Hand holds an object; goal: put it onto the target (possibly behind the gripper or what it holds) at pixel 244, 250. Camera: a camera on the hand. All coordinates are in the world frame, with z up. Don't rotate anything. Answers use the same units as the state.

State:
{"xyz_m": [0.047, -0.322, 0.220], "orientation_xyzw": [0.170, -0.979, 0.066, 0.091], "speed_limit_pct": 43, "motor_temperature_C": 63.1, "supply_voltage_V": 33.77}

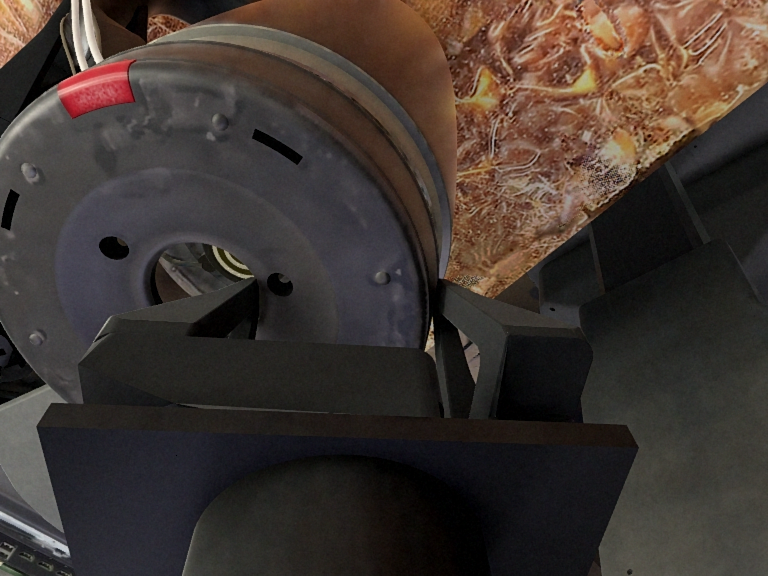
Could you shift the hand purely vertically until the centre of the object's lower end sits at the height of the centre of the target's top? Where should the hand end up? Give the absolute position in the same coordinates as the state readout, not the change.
[0.047, -0.322, 0.210]
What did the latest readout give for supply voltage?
33.77 V
